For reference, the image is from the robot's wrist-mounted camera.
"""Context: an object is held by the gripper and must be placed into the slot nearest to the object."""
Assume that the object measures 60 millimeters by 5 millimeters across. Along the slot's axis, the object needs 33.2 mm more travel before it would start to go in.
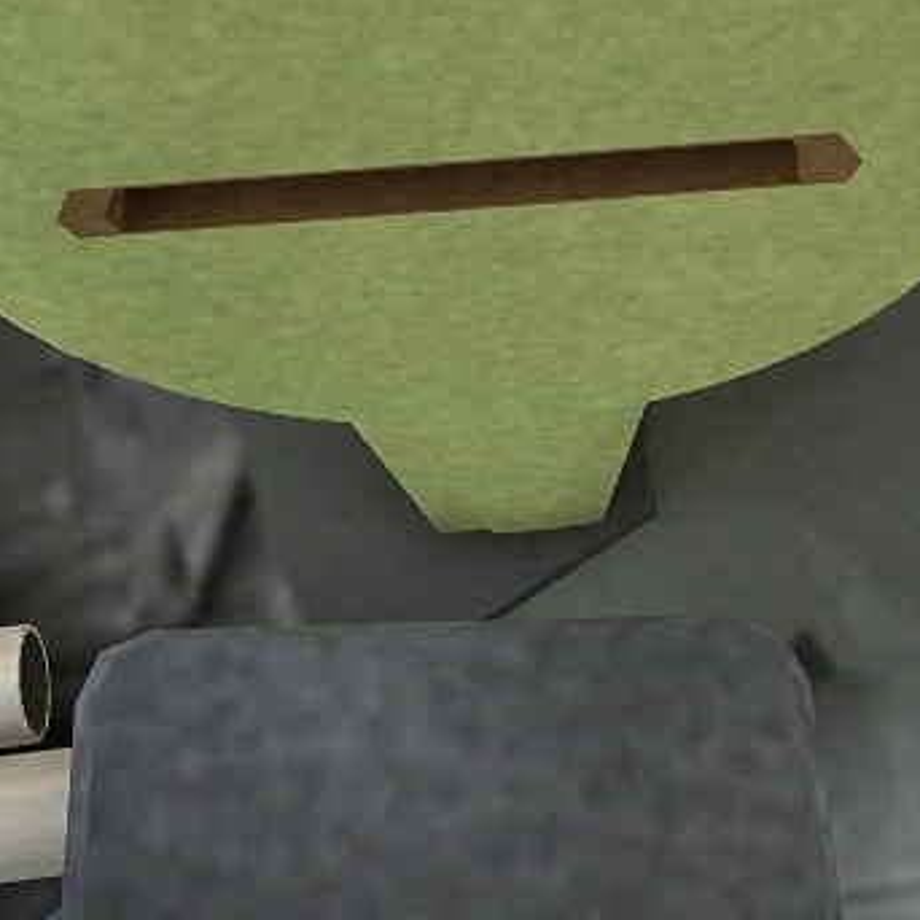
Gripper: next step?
Twist the object 8° anticlockwise, as seen from its tail end. Shift the object 1.7 mm to the right and 14.9 mm nearer to the camera. Then guide it straight in.
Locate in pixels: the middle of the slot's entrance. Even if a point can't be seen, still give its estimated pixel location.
(453, 186)
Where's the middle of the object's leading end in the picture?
(443, 621)
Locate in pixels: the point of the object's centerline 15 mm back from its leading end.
(450, 805)
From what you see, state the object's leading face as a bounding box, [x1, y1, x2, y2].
[110, 603, 769, 638]
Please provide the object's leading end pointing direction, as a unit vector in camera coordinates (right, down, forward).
[-0.04, -0.81, 0.58]
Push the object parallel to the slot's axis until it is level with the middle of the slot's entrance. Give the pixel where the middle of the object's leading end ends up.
(436, 271)
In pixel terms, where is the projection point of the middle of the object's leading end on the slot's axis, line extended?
(463, 552)
